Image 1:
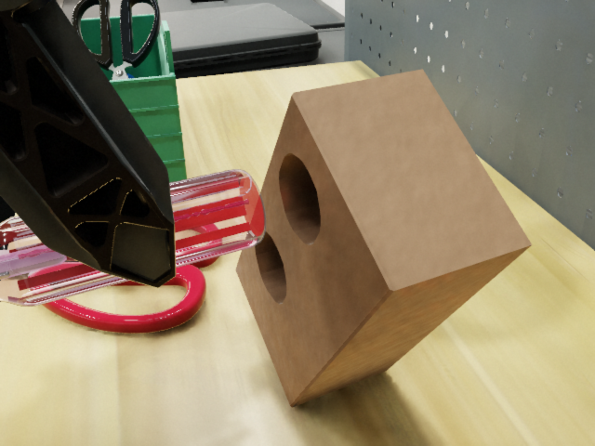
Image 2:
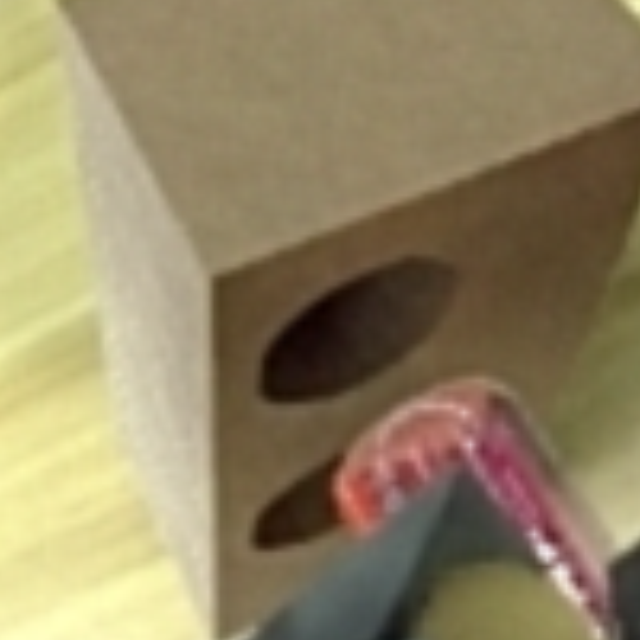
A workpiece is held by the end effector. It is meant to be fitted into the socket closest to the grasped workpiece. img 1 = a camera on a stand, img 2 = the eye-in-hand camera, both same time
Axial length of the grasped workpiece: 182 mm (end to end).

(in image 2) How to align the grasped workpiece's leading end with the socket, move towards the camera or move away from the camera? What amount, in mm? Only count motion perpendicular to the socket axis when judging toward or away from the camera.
away, 1.7 mm
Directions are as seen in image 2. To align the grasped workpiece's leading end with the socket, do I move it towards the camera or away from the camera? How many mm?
away, 1.7 mm
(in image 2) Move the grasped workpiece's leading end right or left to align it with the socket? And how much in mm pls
right, 0.5 mm
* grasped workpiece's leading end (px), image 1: (254, 205)
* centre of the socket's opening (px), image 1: (298, 199)
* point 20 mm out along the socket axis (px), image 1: (234, 216)
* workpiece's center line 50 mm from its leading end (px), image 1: (68, 250)
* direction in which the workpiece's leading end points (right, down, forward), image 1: [0.89, -0.24, 0.38]
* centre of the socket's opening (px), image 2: (361, 333)
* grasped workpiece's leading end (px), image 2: (415, 430)
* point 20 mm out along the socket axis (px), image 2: (451, 480)
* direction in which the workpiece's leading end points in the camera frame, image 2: [-0.47, -0.69, 0.56]
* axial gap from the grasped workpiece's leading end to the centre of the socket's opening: 13.8 mm
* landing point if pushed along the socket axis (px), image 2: (354, 330)
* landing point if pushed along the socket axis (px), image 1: (298, 194)
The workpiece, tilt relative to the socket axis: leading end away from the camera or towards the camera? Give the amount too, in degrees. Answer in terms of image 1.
0°
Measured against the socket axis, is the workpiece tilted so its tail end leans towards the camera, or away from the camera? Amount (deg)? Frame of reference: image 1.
0°
